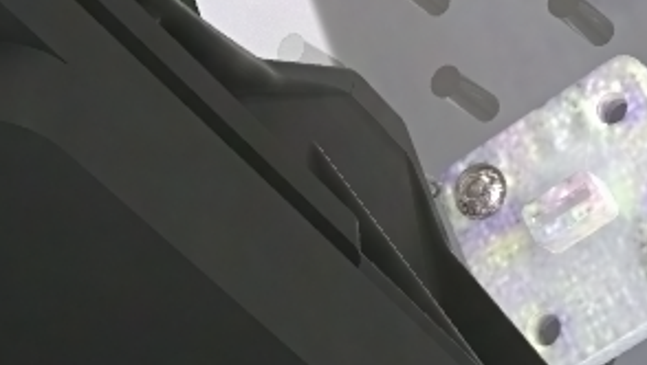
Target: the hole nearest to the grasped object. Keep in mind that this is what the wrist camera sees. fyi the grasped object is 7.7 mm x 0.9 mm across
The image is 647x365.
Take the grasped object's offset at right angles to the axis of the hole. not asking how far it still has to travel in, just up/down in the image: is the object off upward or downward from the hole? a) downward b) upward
a
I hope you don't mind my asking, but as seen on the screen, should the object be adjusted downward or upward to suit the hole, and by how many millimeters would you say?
Upward, 8.1 mm
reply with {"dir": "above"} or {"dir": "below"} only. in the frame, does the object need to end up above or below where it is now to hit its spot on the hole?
{"dir": "above"}
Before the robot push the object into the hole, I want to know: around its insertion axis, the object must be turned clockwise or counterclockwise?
Counterclockwise
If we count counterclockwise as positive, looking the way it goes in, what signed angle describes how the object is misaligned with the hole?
-16°
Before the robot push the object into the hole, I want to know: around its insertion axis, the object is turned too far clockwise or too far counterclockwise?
Too far clockwise
